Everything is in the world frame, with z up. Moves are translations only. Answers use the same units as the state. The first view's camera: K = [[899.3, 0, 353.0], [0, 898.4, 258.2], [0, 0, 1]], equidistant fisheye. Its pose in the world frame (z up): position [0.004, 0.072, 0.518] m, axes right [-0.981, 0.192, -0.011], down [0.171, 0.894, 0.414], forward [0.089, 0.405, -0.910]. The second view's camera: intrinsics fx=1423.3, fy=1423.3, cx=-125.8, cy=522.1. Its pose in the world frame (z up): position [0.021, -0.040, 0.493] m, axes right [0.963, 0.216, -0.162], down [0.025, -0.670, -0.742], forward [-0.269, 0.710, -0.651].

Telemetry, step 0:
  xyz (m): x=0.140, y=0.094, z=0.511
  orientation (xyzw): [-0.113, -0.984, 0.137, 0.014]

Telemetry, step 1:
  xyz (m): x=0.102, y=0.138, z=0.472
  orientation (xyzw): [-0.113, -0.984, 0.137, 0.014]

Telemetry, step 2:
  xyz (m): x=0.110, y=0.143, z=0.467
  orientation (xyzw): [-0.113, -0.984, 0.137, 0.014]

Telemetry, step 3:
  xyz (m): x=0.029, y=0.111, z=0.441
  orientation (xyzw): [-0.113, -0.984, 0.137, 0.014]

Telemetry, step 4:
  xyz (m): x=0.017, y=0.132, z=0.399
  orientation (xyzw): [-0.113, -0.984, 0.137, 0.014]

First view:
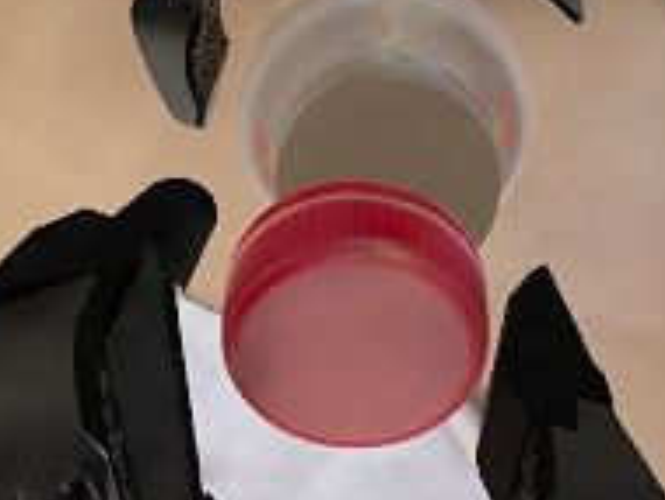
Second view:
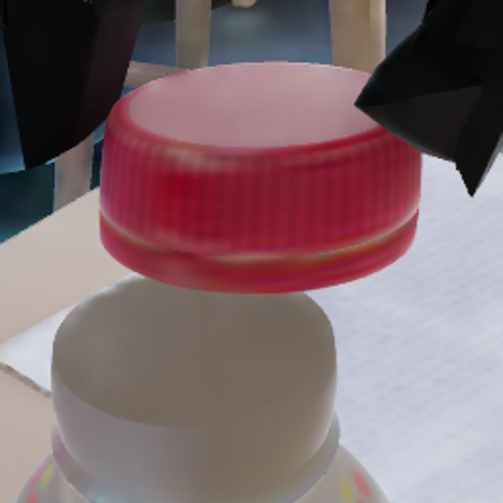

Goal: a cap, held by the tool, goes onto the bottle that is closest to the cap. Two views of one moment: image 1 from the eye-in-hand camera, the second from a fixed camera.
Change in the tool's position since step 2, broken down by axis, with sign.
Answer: x=-0.093, y=-0.011, z=-0.068
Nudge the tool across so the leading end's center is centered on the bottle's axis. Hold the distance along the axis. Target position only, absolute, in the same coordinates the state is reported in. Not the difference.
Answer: x=0.009, y=0.119, z=0.399
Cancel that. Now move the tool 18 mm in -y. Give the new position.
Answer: x=0.017, y=0.114, z=0.399
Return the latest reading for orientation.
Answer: [-0.113, -0.984, 0.137, 0.014]
